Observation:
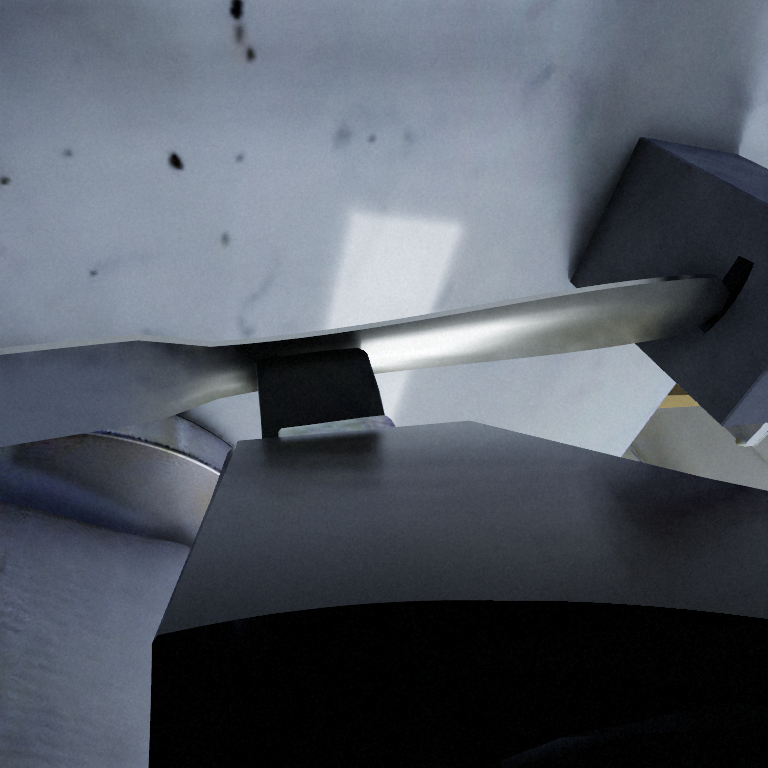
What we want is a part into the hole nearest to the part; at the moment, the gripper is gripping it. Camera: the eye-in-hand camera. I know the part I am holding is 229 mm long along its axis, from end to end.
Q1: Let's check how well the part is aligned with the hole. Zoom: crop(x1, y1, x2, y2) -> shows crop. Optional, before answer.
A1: crop(478, 150, 768, 440)
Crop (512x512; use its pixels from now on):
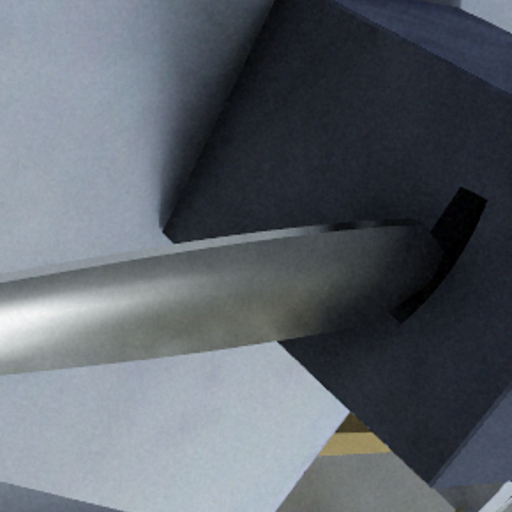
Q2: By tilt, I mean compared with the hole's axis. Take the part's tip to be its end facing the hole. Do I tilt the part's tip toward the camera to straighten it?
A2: No.
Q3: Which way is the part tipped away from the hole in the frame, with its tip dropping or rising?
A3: rising
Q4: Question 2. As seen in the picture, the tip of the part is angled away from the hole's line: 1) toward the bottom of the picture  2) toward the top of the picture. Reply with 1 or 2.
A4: 2
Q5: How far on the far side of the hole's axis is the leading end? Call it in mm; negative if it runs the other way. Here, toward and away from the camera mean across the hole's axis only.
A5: -2.0
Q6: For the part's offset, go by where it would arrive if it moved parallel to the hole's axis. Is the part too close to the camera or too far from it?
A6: Too close
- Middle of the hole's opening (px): [434, 259]
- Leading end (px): [428, 268]
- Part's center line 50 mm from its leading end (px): [113, 312]
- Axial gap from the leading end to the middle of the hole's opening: 3.6 mm
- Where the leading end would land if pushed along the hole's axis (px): [446, 269]
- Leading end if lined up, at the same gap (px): [417, 258]
